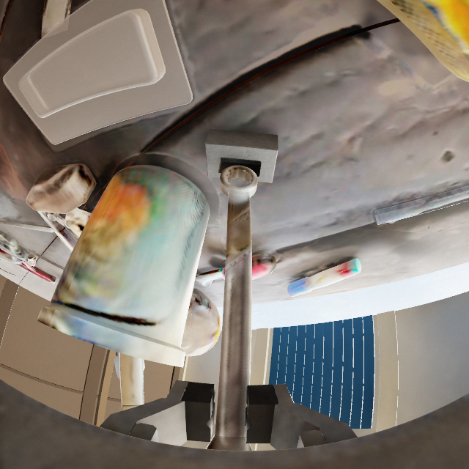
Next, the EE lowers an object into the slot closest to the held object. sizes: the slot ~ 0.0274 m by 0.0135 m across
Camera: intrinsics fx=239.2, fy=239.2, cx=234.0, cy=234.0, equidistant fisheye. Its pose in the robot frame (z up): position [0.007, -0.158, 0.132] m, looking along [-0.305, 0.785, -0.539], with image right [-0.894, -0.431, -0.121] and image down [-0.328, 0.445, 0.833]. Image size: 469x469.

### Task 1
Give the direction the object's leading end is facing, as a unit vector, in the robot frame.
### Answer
[0.08, 0.04, -1.00]

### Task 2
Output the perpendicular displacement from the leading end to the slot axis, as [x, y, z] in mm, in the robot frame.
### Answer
[-0.2, 0.5, 0.0]

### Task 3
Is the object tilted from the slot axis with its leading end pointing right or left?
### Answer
left

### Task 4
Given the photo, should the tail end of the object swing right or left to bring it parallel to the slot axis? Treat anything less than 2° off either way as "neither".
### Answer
left

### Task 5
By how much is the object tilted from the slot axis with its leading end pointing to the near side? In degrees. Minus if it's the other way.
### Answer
-1
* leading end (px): (238, 169)
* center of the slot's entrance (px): (238, 167)
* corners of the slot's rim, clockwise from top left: (216, 157), (261, 161), (259, 177), (217, 173)
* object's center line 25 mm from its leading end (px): (237, 199)
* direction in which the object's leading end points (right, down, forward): [0.03, -0.84, 0.54]
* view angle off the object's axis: 41°
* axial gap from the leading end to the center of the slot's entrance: 3 mm
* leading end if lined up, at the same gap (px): (238, 170)
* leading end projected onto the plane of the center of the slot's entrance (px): (238, 166)
